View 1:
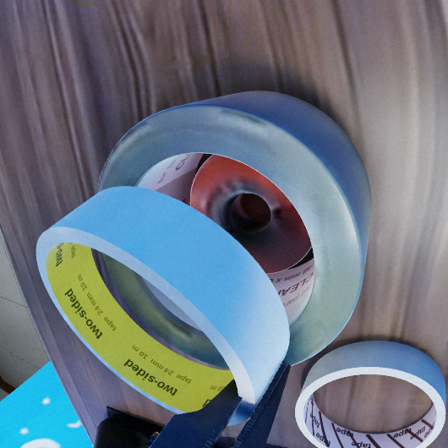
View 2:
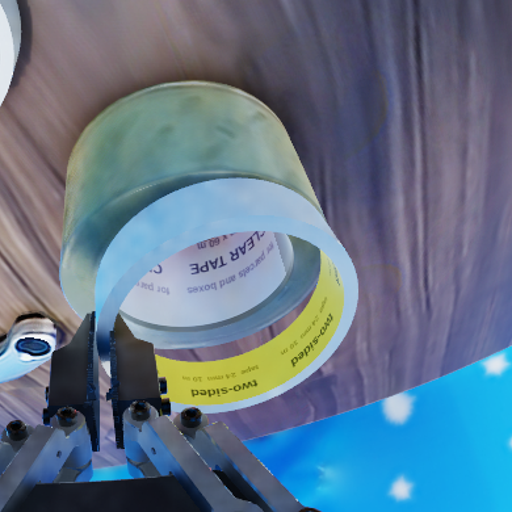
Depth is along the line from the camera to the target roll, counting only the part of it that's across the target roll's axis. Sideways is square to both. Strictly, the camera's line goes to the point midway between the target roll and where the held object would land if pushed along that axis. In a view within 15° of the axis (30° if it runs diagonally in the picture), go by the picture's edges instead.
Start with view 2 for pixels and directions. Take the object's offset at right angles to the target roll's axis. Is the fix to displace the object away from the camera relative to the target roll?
Yes
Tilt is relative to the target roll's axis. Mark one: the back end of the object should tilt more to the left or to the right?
left
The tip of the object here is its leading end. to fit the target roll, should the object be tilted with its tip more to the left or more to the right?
right
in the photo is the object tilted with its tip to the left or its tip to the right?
left
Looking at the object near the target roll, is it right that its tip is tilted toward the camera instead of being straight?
No
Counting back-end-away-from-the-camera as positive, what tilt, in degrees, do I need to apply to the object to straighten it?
12 degrees
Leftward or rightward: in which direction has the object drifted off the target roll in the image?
Rightward
